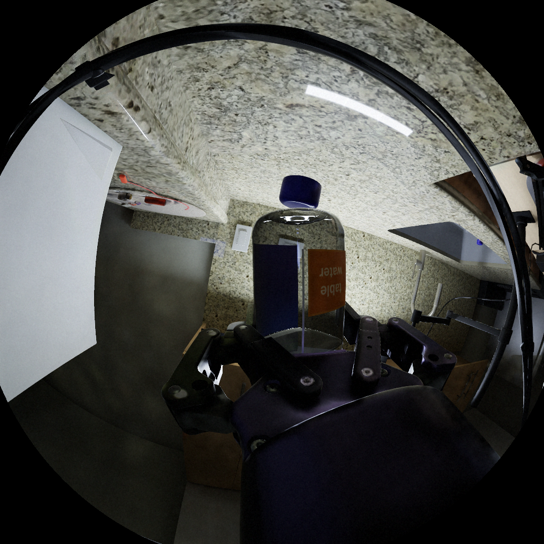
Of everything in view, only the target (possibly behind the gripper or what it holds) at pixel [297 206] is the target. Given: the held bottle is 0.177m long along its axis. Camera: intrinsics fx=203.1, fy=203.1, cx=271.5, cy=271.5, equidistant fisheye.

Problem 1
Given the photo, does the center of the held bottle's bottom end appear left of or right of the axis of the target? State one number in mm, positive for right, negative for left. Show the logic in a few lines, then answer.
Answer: Leading end at (297, 215), target at (297, 206)
Gap along the axis ≈ 7.1 mm
Pushed straight on, it lands at (299, 206)
Its miss has a component of 2.2 px right
Scale that way ≈ 1.32 px/mm
Offset = 2.2 / 1.32 = 1.7 mm
So: 1.7
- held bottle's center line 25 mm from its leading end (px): (298, 248)
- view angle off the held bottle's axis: 78°
